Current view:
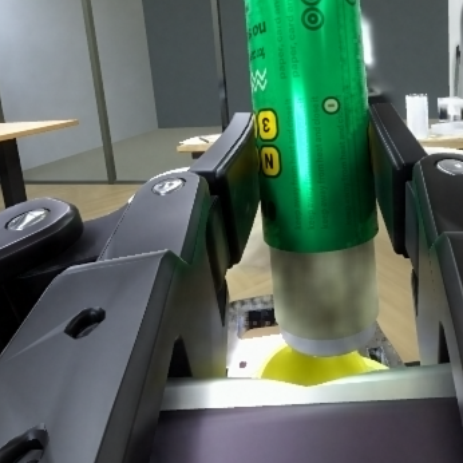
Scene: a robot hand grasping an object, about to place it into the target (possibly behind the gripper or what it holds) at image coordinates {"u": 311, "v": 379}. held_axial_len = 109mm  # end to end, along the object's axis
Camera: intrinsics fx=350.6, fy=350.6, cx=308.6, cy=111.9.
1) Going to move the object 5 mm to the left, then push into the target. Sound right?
No. Swing the object's tail end 8.6° toward the viewer, pivoting on its lower end. Then make that move, and guide it straight in.
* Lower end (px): (328, 326)
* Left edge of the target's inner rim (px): (259, 383)
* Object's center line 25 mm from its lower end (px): (320, 229)
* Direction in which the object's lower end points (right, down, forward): [0.08, 1.00, -0.02]
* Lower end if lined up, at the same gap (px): (307, 327)
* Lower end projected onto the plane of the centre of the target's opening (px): (331, 378)
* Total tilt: 8.6°
